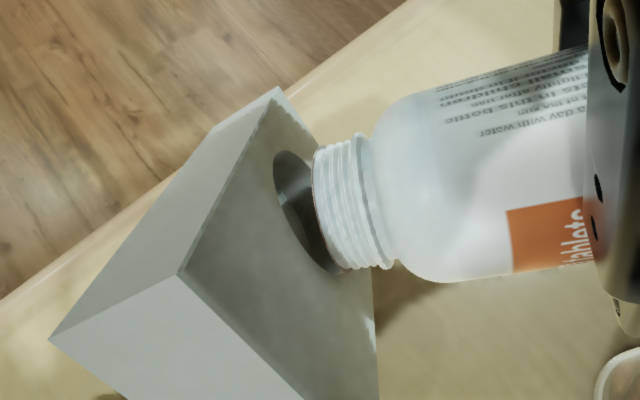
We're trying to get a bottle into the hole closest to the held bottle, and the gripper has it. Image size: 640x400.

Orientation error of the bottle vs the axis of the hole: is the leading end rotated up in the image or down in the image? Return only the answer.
Up
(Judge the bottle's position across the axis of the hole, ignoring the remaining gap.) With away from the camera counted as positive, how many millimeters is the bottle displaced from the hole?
-2.5 mm
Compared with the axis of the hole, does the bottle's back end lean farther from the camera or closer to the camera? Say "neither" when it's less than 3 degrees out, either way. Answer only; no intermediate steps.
neither
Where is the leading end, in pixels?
x=334, y=208
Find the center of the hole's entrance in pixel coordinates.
x=313, y=210
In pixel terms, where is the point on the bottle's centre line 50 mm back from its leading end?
x=521, y=168
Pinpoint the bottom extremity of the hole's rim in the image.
x=344, y=271
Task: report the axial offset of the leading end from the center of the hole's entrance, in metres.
0.0070 m
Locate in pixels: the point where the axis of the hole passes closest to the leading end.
x=333, y=200
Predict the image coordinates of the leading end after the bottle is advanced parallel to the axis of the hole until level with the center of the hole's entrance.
x=314, y=218
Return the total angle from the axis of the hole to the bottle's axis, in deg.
14 degrees
